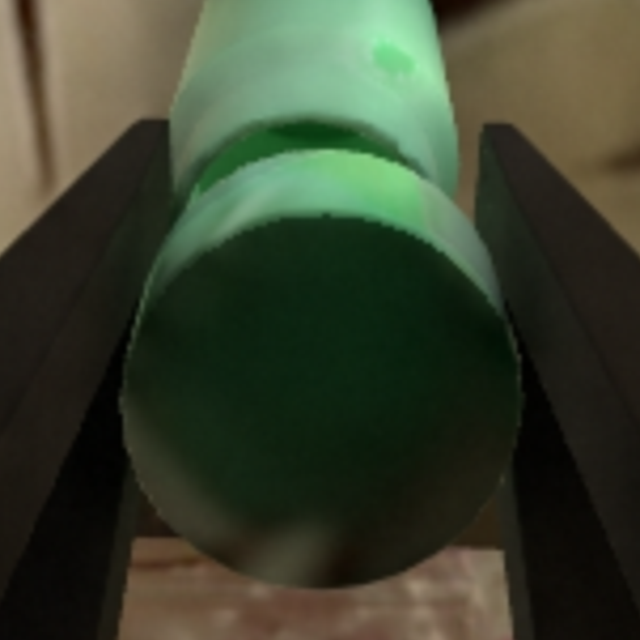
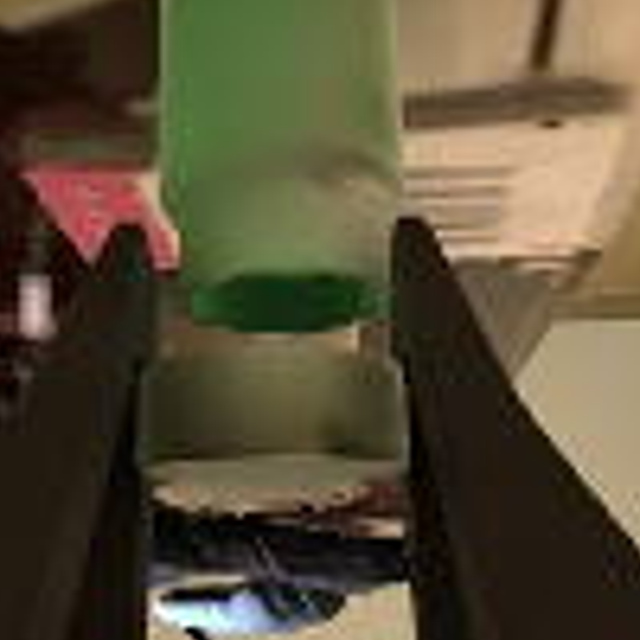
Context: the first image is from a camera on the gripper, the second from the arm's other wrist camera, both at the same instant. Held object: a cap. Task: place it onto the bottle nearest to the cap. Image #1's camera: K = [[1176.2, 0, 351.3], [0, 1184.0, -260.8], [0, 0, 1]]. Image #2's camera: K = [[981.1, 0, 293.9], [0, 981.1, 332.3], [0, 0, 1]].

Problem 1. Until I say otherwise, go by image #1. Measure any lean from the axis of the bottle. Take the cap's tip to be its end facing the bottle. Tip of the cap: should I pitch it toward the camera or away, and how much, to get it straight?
Toward, 3°

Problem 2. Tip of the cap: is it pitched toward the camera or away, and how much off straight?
Away, 3°

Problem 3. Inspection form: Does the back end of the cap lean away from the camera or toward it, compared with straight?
The back end leans 3° toward the camera.

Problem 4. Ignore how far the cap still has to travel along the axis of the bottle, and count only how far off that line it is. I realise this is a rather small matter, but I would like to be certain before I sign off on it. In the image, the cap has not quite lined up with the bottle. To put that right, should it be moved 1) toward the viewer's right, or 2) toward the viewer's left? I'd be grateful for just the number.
2

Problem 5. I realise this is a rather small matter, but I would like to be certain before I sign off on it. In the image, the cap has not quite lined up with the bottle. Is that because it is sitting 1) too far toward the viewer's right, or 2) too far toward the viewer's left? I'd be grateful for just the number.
1

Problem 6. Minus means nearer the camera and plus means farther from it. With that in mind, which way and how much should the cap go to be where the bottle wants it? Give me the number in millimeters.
-1 mm

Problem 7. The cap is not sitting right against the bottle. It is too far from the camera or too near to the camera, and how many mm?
Too far from the camera, by 1 mm.

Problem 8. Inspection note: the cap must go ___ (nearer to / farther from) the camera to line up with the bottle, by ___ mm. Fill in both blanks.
Nearer to, 1 mm
